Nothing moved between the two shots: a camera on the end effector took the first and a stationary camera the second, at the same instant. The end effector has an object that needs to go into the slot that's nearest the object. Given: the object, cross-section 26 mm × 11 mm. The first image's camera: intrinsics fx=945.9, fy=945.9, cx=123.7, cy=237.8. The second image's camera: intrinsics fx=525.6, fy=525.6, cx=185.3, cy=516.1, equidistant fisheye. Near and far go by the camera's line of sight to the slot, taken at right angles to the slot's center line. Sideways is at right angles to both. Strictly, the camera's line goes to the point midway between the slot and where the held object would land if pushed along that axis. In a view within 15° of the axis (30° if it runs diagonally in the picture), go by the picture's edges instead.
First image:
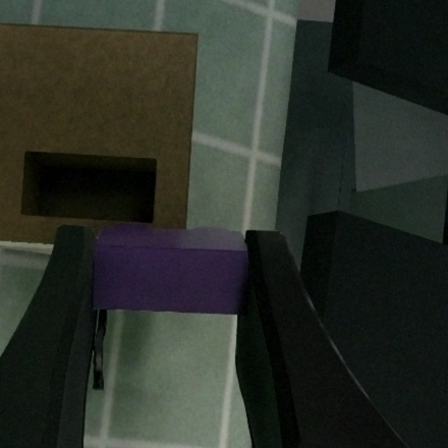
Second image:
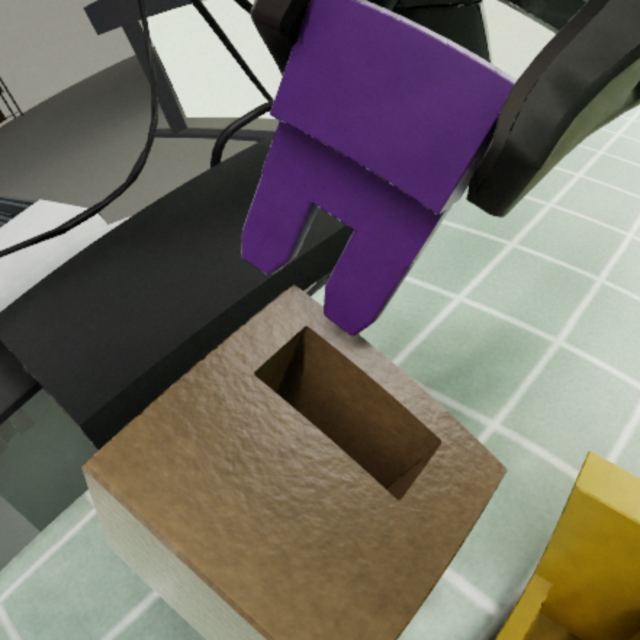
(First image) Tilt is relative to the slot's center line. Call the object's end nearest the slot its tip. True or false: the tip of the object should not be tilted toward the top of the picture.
True
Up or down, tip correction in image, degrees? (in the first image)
Down 12°
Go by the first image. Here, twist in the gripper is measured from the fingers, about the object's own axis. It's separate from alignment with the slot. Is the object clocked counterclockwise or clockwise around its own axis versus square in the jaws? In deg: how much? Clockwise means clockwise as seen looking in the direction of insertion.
clockwise, 1°
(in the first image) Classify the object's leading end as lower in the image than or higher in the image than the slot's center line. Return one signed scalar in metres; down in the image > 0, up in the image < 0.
0.010
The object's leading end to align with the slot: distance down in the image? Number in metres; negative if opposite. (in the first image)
-0.010
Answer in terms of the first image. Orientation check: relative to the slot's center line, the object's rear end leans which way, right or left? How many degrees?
0°
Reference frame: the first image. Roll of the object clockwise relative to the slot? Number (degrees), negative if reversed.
-1
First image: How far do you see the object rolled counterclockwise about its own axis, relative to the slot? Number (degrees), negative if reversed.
1
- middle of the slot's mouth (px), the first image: (88, 186)
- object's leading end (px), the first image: (170, 233)
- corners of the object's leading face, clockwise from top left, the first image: (115, 222), (227, 226), (226, 245), (115, 240)
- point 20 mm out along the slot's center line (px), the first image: (80, 177)
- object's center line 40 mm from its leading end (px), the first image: (170, 271)
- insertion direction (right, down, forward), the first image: [0.04, 0.04, 1.00]
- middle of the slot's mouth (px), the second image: (352, 407)
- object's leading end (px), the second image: (299, 292)
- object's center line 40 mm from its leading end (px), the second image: (405, 75)
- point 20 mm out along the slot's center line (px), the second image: (405, 332)
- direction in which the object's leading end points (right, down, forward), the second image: [-0.20, 0.42, 0.88]
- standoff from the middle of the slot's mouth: 0.003 m
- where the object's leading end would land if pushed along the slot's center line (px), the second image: (295, 304)
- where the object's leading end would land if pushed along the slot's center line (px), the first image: (170, 234)
